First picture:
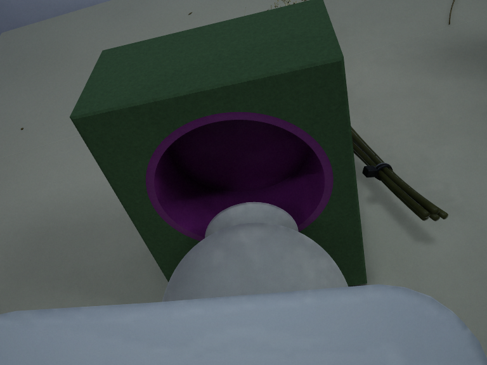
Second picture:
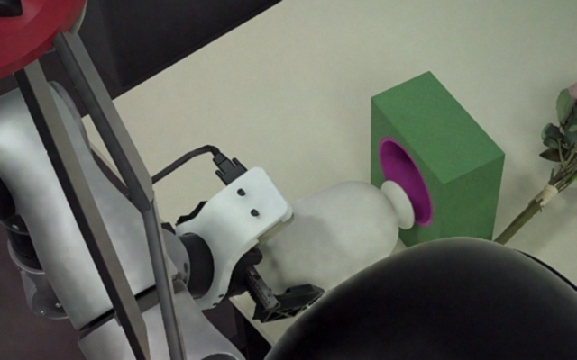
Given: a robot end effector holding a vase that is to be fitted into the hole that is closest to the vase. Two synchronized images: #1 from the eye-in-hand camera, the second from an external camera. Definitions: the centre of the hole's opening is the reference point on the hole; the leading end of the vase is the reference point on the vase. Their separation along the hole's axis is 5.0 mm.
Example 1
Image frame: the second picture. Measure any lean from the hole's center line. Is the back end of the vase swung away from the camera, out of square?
No
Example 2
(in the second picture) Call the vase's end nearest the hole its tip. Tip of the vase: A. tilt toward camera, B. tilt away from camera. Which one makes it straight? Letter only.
A
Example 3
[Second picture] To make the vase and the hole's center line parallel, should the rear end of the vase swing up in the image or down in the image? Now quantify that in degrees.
1° down
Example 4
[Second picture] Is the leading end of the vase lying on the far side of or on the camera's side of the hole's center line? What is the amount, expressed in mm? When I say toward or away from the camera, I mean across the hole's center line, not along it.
25 mm to the far side
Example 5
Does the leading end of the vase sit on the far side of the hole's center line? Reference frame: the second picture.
Yes
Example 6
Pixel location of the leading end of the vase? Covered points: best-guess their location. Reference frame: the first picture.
(251, 238)
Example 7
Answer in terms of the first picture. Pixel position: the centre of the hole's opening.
(239, 189)
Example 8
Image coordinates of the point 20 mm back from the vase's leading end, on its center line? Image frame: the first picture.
(253, 268)
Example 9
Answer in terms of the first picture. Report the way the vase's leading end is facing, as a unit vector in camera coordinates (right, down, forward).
[-0.03, -0.59, 0.81]
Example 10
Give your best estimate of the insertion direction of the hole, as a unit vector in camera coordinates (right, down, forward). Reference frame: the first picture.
[0.00, -0.67, 0.74]
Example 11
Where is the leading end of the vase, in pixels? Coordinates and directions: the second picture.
(398, 204)
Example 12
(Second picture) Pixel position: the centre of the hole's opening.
(405, 182)
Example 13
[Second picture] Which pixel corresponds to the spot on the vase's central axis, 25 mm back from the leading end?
(375, 215)
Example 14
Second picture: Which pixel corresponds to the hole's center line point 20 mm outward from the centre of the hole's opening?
(385, 191)
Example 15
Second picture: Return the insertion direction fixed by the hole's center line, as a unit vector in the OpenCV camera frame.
[0.87, -0.41, 0.26]
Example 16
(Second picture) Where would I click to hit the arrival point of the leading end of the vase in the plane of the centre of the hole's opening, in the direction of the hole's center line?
(403, 201)
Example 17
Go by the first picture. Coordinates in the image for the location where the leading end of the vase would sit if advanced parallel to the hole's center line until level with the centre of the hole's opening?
(251, 230)
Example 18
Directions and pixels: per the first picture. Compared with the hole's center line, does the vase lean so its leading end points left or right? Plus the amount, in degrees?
1° left
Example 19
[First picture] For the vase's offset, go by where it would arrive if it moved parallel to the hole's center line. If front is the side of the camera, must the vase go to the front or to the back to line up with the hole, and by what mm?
To the front, 28 mm.
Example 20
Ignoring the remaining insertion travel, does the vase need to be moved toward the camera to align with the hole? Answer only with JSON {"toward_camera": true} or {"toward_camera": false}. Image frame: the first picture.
{"toward_camera": true}
